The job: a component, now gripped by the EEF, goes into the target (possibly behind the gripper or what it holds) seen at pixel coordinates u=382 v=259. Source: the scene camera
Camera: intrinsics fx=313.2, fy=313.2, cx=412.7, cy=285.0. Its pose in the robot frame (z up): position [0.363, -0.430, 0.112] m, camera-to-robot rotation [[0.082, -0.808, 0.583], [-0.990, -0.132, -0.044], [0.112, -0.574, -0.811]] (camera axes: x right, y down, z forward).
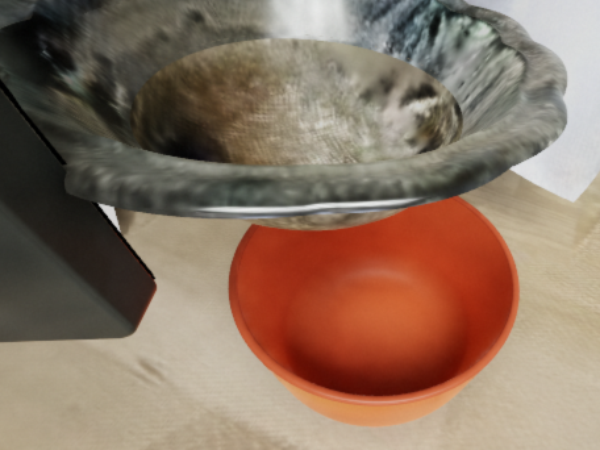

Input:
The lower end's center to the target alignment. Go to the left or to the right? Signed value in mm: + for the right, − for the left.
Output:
13.2
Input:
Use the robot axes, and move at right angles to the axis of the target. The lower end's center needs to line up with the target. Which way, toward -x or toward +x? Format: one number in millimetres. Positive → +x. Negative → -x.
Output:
-10.6
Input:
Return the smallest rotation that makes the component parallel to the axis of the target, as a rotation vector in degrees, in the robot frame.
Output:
[0, 0, 0]
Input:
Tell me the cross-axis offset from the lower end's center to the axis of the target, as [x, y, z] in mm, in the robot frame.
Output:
[-10.6, -16.0, 0.0]
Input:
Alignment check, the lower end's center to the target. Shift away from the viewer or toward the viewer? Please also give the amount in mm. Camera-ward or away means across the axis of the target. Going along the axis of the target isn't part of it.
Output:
13.9 mm toward
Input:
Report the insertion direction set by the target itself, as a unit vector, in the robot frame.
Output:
[0.00, 0.00, -1.00]
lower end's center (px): [324, 172]
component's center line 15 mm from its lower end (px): [316, 107]
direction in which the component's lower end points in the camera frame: [-0.12, 0.58, 0.81]
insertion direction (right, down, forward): [-0.11, 0.57, 0.81]
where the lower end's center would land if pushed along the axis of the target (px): [331, 223]
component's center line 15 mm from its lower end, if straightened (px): [315, 107]
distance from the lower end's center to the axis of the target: 19.2 mm
